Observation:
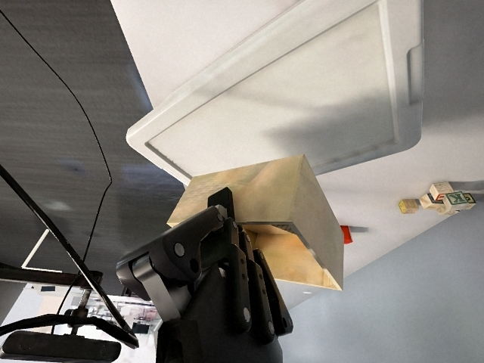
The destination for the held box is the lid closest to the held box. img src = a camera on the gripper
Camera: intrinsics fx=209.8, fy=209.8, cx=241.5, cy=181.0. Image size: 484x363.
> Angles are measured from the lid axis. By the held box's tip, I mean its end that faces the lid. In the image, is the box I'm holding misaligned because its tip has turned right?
Yes
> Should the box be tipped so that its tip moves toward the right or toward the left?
Its tip should move toward the left.
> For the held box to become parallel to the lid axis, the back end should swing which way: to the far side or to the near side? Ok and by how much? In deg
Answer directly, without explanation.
far side, 1°
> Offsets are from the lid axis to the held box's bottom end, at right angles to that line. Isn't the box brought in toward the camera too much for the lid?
No
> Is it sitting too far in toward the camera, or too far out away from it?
Too far out away from it
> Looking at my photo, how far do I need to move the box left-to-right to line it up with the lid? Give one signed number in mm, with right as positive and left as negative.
-8.1 mm
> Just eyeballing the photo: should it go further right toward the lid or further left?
It should go further left.
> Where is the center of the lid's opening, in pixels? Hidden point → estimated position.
(262, 141)
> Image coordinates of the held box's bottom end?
(268, 205)
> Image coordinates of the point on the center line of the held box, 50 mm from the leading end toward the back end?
(257, 246)
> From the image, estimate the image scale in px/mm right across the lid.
0.8
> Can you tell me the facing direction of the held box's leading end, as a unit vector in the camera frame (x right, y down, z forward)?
[0.30, -0.77, 0.57]
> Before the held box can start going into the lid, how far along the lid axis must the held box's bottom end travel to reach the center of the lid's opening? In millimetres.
79.8 mm
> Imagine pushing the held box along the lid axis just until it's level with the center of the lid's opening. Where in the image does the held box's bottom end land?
(268, 154)
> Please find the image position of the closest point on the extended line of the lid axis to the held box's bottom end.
(261, 193)
